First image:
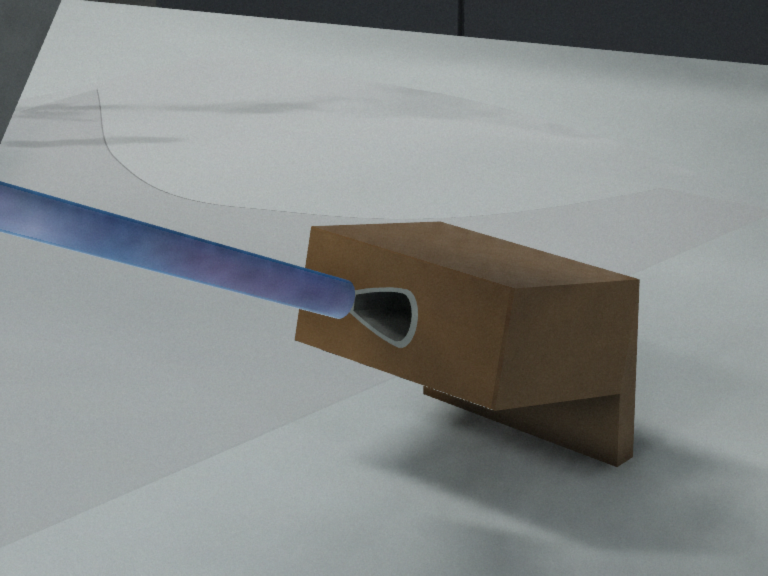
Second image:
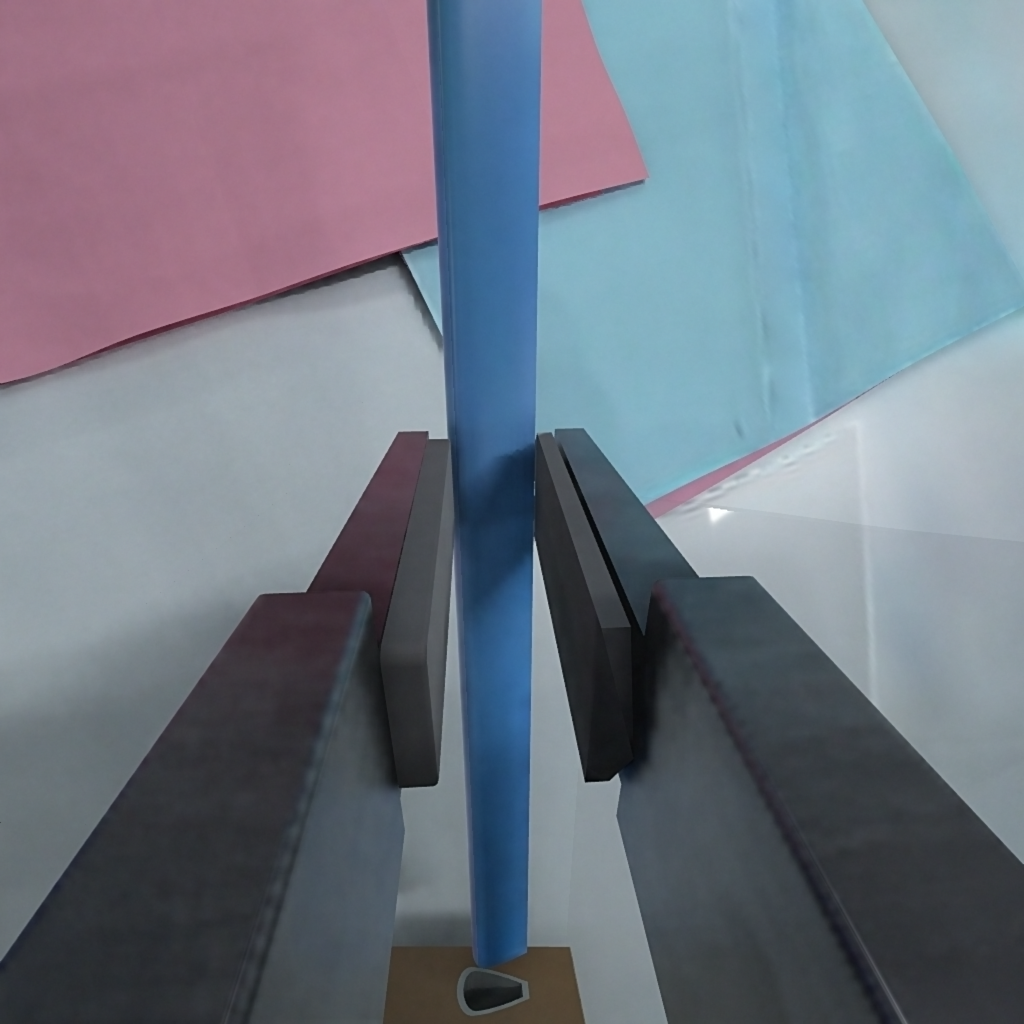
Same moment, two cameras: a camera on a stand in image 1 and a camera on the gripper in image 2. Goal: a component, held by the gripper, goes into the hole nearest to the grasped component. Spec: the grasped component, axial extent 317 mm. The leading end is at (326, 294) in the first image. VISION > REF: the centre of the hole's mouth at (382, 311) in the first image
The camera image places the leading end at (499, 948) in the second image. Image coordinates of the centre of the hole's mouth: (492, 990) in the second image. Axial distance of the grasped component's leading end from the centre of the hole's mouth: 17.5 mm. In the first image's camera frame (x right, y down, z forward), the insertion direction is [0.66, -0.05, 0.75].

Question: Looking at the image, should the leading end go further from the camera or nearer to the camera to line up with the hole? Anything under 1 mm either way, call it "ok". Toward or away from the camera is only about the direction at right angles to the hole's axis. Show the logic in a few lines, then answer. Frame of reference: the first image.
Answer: The first image: leading end at (326, 294), hole at (382, 311)
The second image: leading end at (499, 948), hole at (492, 990)
Let g be the gap along the axis, d the offset away from the first image's camera, and s the offset downward in the first image
s ≈ -4.2 mm
In the first image it looks 10.4 mm out along the axis: 0.66 g + 0.75 d + 0.01 s = 10.4
In the second image it looks 0.5 mm across the axis (right is positive): 0.9 d - 0.44 s = 0.5
Solving: g = 17.5 mm, d = -1.5 mm
=> further
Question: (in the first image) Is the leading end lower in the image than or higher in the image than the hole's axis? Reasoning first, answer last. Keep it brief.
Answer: Leading end at (326, 294), hole at (382, 311)
Gap along the axis ≈ 17.5 mm
Pushed straight in, it lands at (386, 290)
Its miss has a component of 21.3 px toward the top of the picture
Scale that way ≈ 5.08 px/mm
Offset = 21.3 / 5.08 = 4.2 mm
=> higher
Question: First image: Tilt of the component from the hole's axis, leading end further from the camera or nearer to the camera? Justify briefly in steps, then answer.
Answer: Leading end at (326, 294)
50 mm back along its center line: (170, 252)
If it were straight, that would be at (132, 307)
The difference has a component of 34.8 px nearer to the camera
At about 3.94 px/mm, that's 34.8 / 3.94 = 8.8 mm
Its rear end leans asin(8.8 / 50) = 10° that way, so its leading end points further from the camera
=> further
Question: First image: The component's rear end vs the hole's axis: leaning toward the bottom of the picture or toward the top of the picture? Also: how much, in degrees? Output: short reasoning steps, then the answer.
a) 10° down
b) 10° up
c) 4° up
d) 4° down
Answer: Leading end at (326, 294)
50 mm back along its center line: (170, 252)
If it were straight, that would be at (132, 307)
The difference has a component of 52.5 px toward the top of the picture
At about 5.75 px/mm, that's 52.5 / 5.75 = 9.1 mm
Its rear end leans asin(9.1 / 50) = 10° that way, so its leading end points toward the bottom of the picture
=> b
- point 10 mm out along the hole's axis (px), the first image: (348, 314)
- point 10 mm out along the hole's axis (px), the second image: (496, 956)
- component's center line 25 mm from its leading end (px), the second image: (498, 880)
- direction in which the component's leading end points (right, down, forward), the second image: [0.00, 0.93, 0.38]
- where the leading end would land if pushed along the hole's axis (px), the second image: (492, 1009)
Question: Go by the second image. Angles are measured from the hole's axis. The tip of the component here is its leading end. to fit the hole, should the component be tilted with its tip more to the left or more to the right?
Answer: left
